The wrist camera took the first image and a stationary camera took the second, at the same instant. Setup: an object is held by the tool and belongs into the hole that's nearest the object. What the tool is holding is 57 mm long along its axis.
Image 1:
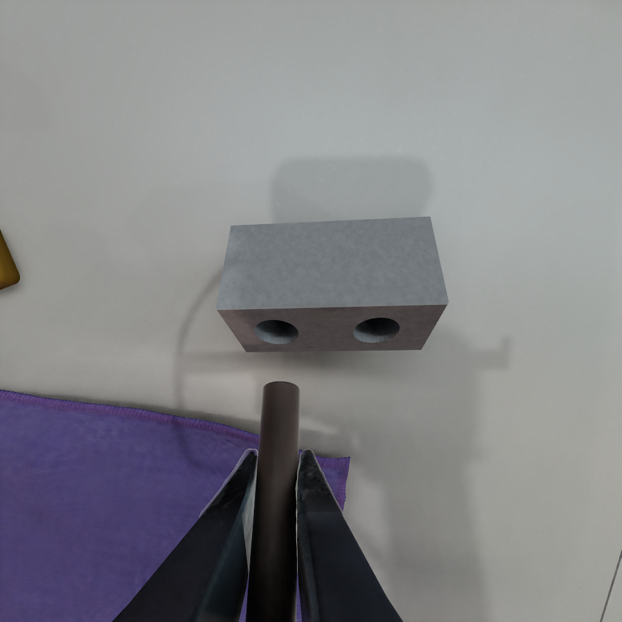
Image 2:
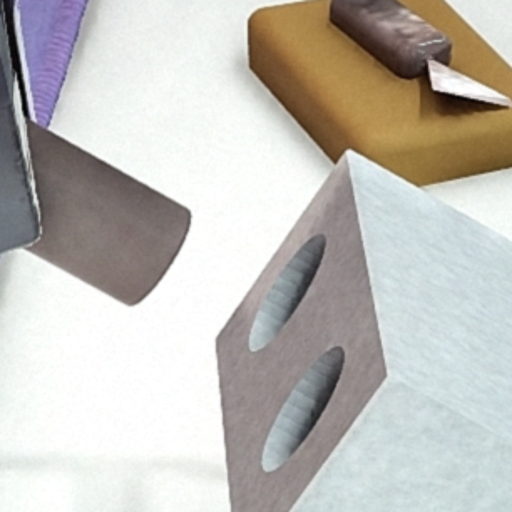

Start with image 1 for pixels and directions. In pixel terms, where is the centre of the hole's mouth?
(276, 332)

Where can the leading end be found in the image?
(281, 388)

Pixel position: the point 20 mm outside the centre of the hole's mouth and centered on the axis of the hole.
(272, 390)

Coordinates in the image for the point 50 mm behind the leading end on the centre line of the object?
(273, 585)

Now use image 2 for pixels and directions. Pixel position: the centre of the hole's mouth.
(286, 292)

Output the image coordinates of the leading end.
(161, 259)

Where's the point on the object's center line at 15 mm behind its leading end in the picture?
(67, 208)

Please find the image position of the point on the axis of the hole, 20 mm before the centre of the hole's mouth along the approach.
(163, 225)

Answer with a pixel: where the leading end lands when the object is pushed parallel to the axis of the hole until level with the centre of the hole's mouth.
(273, 320)

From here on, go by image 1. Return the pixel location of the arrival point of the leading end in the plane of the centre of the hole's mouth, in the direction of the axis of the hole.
(284, 337)

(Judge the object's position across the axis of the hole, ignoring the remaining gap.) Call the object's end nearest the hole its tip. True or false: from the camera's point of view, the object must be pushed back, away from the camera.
False

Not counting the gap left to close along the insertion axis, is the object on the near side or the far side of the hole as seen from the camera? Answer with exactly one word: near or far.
far

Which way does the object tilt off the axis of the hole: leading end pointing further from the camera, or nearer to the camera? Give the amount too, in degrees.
further, 1°
